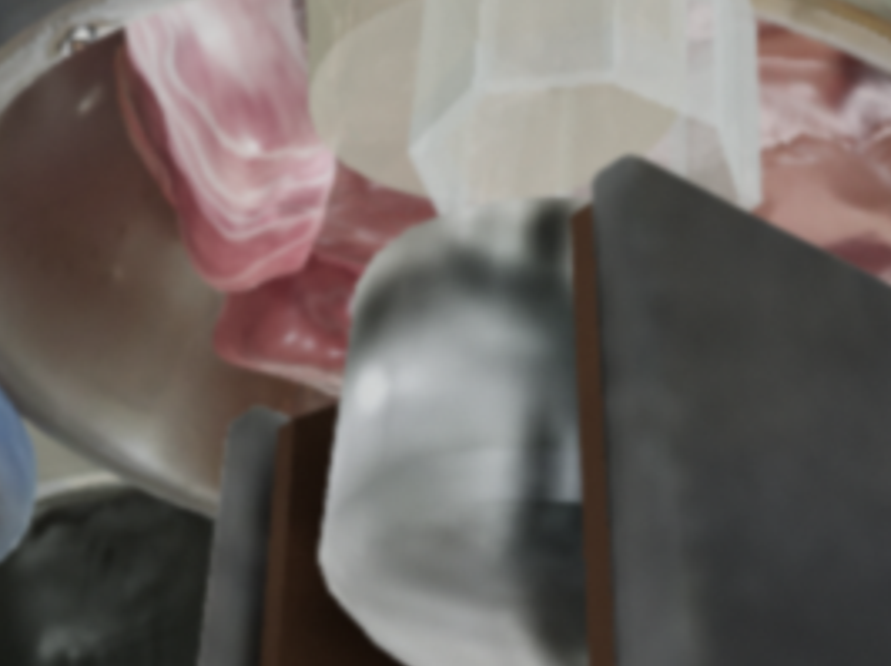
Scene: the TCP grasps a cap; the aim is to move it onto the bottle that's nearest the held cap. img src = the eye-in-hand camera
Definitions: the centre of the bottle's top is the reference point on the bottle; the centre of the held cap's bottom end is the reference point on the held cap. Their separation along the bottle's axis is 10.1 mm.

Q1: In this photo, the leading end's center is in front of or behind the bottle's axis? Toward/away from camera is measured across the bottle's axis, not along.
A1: behind

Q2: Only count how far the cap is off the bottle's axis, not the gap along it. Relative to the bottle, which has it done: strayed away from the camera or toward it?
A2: away

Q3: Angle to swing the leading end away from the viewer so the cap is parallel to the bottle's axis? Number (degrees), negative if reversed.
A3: -2

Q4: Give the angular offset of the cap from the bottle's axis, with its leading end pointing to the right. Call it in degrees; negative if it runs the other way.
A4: 0
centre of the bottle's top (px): (584, 177)
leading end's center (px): (570, 335)
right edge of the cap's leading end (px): (797, 353)
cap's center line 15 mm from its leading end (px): (561, 537)
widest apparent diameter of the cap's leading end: 447 px
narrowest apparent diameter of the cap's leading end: 257 px
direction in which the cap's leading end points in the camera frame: [0.14, -0.66, 0.73]
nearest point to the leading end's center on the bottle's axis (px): (579, 301)
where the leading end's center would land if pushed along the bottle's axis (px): (576, 211)
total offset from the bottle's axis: 4 mm
